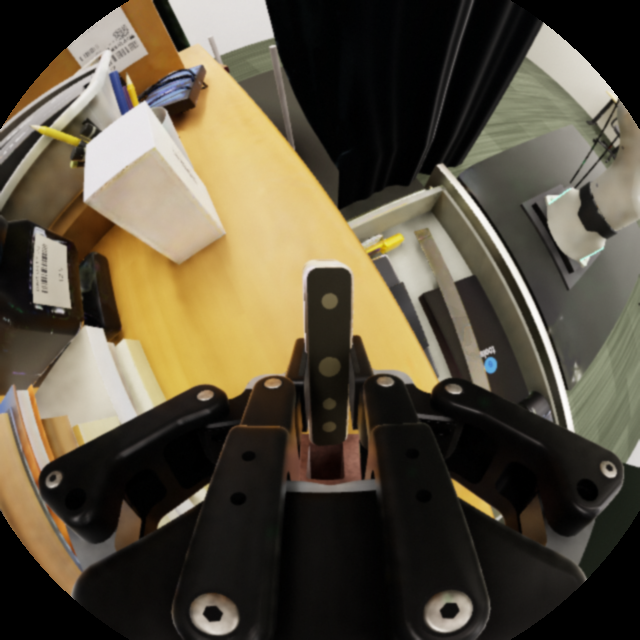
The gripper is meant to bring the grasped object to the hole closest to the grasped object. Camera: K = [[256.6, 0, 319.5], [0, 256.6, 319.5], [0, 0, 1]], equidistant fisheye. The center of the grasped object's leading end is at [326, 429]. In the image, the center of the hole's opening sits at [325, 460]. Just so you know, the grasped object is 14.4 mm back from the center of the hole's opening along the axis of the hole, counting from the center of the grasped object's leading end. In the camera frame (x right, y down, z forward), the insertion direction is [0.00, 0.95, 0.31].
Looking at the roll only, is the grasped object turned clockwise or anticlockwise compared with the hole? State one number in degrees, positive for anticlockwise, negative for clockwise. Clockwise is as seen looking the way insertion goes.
7
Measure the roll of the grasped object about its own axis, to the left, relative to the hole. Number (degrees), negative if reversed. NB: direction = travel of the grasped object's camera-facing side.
-7
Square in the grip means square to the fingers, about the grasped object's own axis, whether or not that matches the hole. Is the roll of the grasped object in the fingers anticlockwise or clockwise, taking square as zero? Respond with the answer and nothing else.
Anticlockwise
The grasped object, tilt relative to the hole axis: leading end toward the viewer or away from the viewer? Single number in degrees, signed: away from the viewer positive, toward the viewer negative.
0
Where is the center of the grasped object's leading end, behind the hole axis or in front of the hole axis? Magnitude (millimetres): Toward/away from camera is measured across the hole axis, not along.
Behind, 8 mm
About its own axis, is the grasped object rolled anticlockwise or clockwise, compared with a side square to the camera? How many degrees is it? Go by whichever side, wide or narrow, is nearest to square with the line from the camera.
Anticlockwise, 6°
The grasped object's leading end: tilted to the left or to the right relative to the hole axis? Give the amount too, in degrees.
Right, 1°
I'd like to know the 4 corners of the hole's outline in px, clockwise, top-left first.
[309, 442], [342, 442], [344, 479], [305, 479]
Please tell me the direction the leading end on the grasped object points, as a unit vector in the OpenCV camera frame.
[0.01, 0.95, 0.31]
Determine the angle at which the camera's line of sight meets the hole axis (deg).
41°
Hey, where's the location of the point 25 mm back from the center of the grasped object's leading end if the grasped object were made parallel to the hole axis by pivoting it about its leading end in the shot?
[326, 389]
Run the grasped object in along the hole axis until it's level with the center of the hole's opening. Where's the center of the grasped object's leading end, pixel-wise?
[325, 448]
